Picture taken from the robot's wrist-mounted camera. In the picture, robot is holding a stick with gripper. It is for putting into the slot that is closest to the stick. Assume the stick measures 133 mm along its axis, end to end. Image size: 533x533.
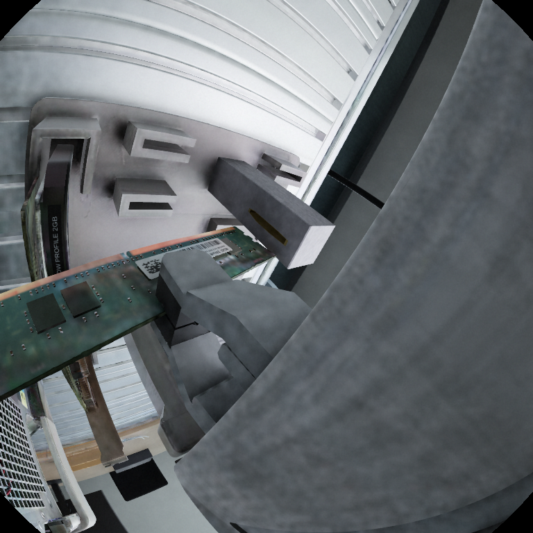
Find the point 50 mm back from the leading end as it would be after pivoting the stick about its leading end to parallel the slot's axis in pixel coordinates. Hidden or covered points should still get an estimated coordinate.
(172, 250)

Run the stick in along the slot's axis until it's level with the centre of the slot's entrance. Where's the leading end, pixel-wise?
(261, 240)

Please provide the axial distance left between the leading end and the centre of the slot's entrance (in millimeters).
5.5 mm

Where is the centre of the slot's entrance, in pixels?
(266, 225)

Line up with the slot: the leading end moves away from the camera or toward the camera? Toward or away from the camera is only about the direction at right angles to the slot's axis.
Toward

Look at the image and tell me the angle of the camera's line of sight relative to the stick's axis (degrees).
33 deg

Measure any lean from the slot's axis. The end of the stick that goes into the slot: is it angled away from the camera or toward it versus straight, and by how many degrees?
Away from the camera, 16°

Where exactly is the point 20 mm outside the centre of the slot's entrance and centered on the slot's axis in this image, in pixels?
(238, 226)

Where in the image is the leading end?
(254, 241)

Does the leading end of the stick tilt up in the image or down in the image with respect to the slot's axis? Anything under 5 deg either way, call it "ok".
Up

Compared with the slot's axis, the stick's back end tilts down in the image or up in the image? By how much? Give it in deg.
Down, 6 deg
